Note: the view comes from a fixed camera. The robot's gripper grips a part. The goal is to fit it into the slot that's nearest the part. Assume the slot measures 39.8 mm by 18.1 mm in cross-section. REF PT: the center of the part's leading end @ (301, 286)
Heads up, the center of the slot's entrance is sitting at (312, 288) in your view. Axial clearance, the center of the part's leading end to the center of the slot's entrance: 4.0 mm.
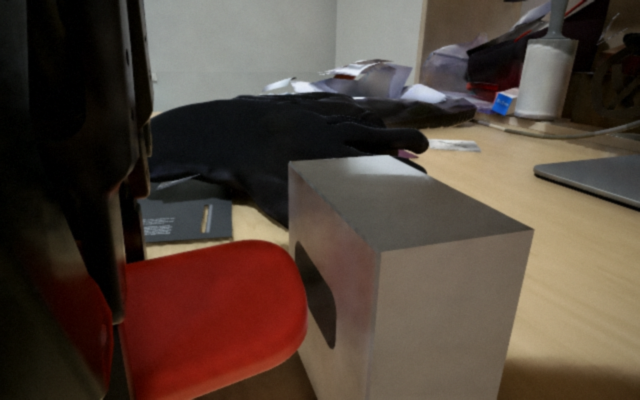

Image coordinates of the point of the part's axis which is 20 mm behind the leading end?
(232, 306)
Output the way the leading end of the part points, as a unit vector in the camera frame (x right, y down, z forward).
[0.95, -0.23, 0.22]
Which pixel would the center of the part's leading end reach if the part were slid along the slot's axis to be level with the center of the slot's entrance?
(315, 284)
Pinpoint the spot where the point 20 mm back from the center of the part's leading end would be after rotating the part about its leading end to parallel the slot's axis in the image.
(231, 298)
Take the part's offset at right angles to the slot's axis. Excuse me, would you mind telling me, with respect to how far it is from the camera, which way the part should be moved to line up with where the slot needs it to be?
Farther from the camera
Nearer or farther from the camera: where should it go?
farther
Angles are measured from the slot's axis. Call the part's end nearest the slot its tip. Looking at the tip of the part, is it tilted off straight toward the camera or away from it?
Toward
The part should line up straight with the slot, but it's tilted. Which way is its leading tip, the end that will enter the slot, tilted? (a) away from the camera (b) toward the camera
b
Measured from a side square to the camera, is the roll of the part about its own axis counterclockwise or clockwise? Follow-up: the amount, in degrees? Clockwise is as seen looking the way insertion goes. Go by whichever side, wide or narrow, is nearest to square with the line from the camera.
counterclockwise, 29°
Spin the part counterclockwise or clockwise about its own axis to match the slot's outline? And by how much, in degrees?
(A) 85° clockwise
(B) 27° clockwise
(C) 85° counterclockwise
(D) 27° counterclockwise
D
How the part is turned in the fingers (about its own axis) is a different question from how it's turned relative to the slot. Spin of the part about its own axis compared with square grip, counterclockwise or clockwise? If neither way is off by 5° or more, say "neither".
clockwise
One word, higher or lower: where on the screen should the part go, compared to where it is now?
lower
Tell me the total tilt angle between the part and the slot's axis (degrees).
10°
